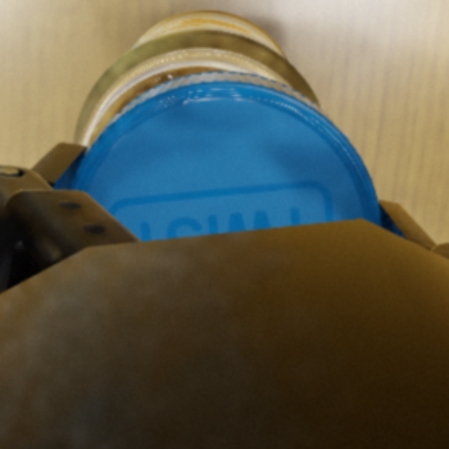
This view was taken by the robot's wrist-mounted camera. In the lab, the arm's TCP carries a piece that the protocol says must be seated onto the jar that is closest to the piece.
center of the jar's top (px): (200, 182)
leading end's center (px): (221, 217)
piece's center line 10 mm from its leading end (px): (222, 229)
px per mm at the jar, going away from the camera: 3.7
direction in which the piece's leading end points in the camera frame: [-0.04, -0.13, 0.99]
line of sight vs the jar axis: 17°
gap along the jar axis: 10 mm
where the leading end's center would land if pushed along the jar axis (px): (221, 204)
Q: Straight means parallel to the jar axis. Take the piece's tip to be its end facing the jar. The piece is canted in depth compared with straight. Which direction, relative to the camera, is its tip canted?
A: Away from the camera
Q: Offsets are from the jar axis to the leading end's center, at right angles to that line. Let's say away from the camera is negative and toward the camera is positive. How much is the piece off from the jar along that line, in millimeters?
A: -6 mm
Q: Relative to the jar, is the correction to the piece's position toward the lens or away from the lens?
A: Toward the lens
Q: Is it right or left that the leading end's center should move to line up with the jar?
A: left
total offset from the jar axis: 8 mm
